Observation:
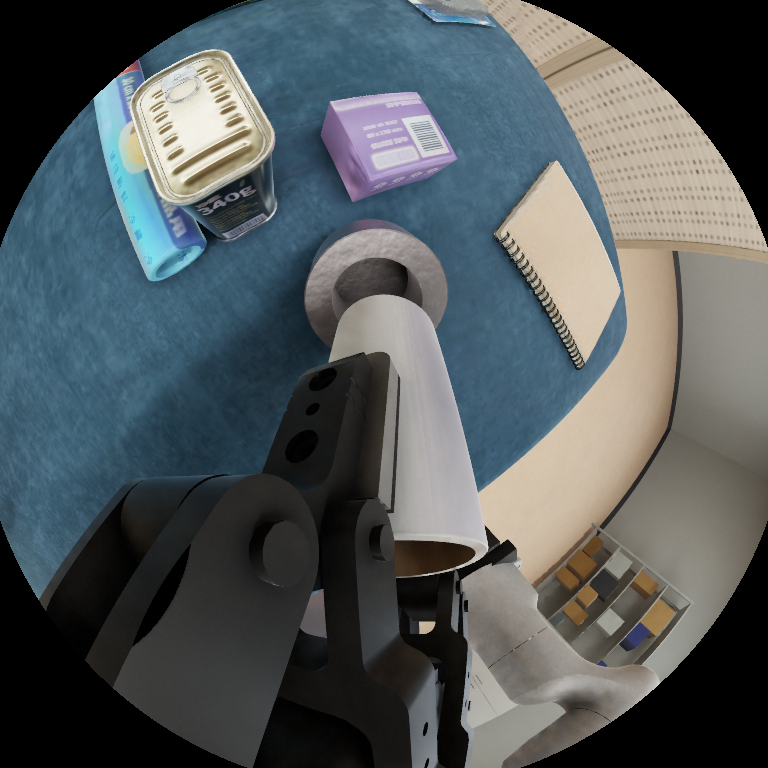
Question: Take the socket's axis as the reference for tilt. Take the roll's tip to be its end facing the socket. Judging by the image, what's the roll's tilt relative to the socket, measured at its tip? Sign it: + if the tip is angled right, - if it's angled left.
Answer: 7°
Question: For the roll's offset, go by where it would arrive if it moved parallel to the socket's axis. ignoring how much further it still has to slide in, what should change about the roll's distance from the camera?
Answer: make it closer
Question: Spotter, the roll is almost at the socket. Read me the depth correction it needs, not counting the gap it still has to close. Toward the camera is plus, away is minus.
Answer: +7.0 mm
